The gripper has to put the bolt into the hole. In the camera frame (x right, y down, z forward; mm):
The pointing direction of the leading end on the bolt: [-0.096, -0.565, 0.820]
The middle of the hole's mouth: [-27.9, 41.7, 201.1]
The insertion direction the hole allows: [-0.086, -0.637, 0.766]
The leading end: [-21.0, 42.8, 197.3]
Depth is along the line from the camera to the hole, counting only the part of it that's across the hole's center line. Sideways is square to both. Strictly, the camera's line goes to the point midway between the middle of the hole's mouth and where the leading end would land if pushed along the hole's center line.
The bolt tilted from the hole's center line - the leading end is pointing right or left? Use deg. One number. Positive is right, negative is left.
0
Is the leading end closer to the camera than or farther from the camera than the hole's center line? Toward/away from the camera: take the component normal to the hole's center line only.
Closer
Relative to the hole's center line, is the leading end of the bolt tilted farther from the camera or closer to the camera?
Farther
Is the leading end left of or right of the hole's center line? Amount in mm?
6.4 mm right
